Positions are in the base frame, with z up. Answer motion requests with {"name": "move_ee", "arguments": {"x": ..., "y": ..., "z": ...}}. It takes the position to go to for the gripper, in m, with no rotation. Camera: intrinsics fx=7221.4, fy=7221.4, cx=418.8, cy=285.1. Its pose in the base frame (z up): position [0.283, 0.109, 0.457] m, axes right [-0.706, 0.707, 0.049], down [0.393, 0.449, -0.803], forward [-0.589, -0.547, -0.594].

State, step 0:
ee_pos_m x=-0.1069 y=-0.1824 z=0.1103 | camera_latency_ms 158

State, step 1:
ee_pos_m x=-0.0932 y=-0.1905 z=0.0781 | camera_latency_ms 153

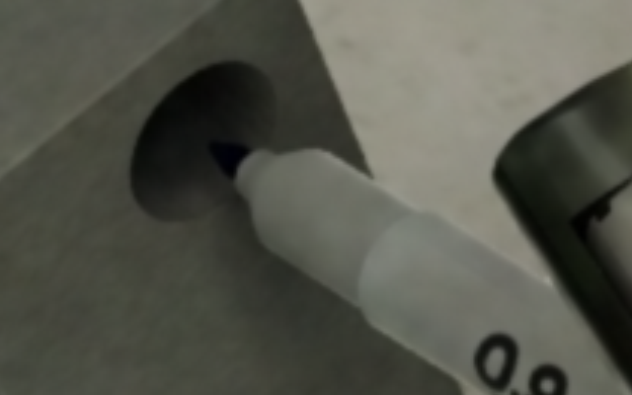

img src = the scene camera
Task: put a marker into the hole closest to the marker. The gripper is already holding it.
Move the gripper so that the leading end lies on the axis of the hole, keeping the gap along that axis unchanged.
{"name": "move_ee", "arguments": {"x": -0.0932, "y": -0.1905, "z": 0.0778}}
